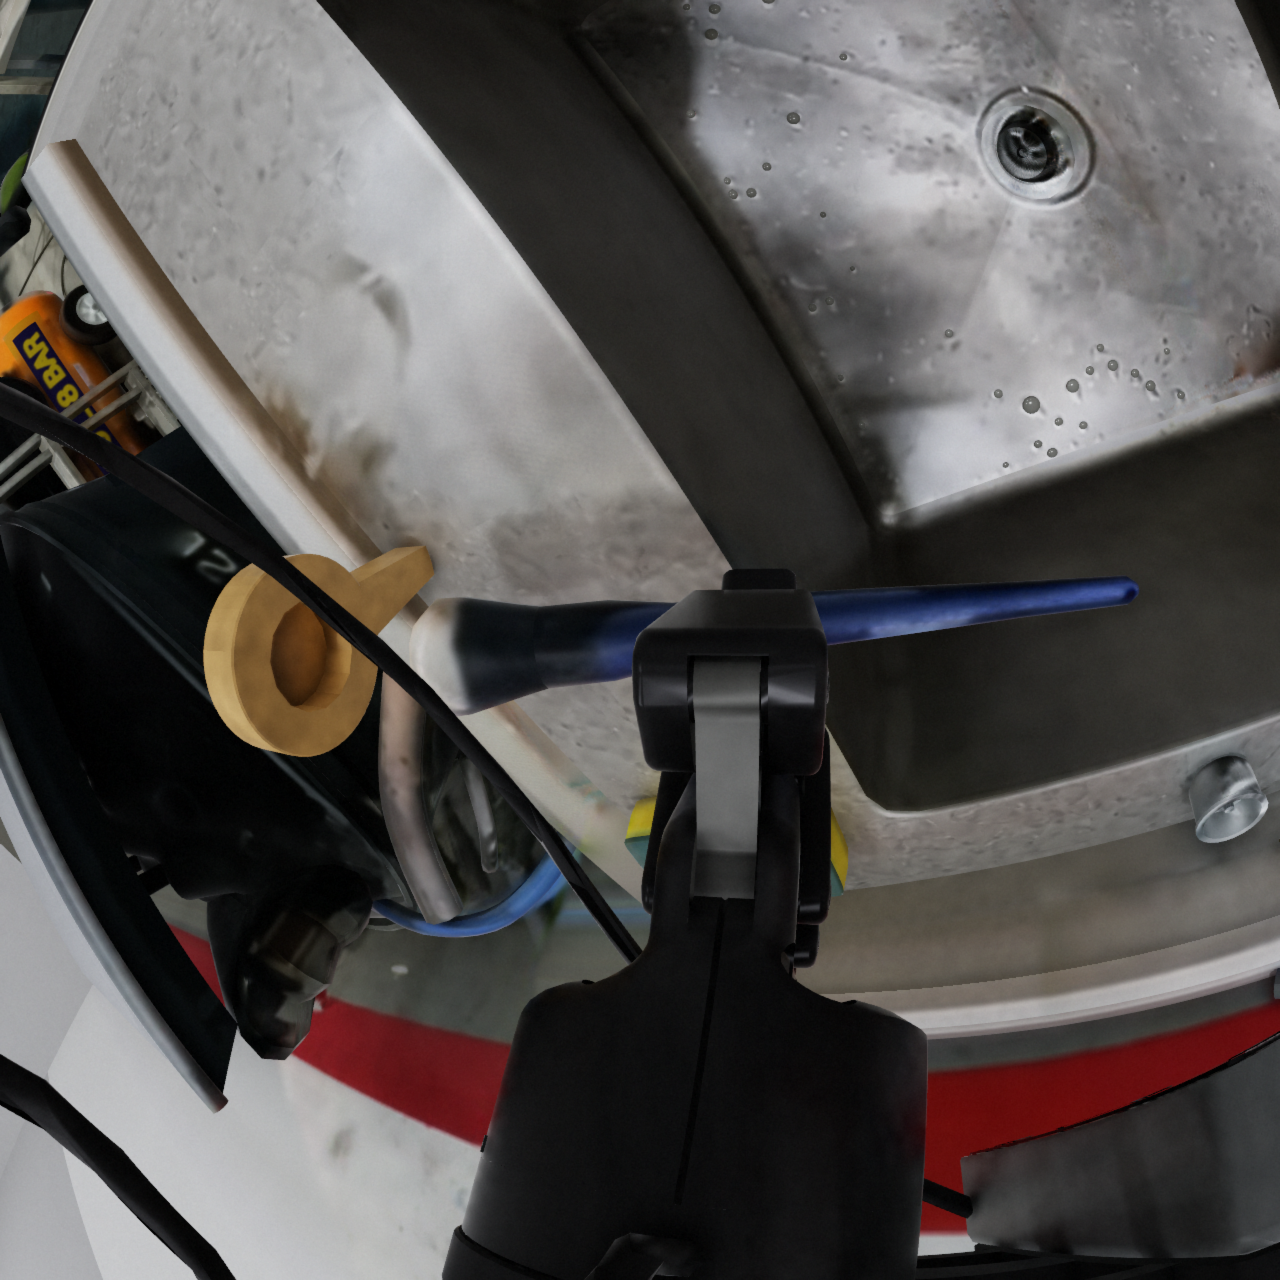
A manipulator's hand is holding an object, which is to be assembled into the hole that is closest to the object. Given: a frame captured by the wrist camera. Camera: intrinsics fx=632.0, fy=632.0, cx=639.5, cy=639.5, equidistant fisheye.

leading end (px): [430, 658]
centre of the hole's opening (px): [313, 655]
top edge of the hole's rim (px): [316, 599]
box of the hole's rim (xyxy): [270, 599, 351, 710]
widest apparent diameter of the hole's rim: 111 px
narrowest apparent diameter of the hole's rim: 80 px
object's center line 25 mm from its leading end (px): [498, 652]
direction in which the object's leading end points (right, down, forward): [-0.99, 0.10, 0.14]
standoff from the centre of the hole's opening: 46 mm
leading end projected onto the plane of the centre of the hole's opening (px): [336, 654]
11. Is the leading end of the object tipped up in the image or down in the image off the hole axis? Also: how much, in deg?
7 deg down
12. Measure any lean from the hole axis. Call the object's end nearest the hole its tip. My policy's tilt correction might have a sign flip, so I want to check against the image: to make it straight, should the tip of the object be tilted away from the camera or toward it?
The tip should be tilted away from the camera.
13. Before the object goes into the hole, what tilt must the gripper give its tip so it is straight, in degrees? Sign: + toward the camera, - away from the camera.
-11°
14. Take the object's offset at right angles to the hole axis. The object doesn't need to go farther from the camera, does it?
No, it doesn't.
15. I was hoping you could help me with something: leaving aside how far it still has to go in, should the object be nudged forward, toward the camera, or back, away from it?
forward
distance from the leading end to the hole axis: 12 mm
